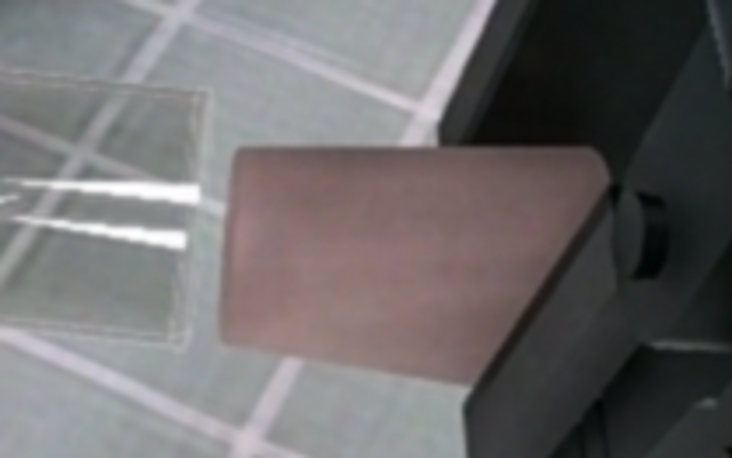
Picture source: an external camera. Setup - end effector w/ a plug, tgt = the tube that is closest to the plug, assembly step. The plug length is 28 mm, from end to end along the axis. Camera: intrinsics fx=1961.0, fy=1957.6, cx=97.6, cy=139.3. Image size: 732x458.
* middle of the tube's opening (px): [199, 219]
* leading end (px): [226, 245]
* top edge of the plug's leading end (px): [234, 144]
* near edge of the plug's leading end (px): [230, 246]
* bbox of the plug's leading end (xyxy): [217, 144, 235, 346]
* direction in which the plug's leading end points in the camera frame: [-1.00, -0.08, 0.03]
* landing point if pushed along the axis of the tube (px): [194, 242]
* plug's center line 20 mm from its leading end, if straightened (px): [486, 272]
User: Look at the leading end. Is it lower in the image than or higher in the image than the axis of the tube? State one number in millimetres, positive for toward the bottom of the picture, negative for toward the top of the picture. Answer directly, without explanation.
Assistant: 2
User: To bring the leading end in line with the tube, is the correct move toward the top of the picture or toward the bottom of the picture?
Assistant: up
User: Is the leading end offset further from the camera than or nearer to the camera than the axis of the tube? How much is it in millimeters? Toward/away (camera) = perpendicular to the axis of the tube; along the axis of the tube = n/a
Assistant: Unclear from this view: somewhere between 2 mm nearer and 28 mm further. I'd look again from closer, or from another side.
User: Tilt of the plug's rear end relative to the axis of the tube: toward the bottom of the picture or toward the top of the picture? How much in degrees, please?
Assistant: up, 1°
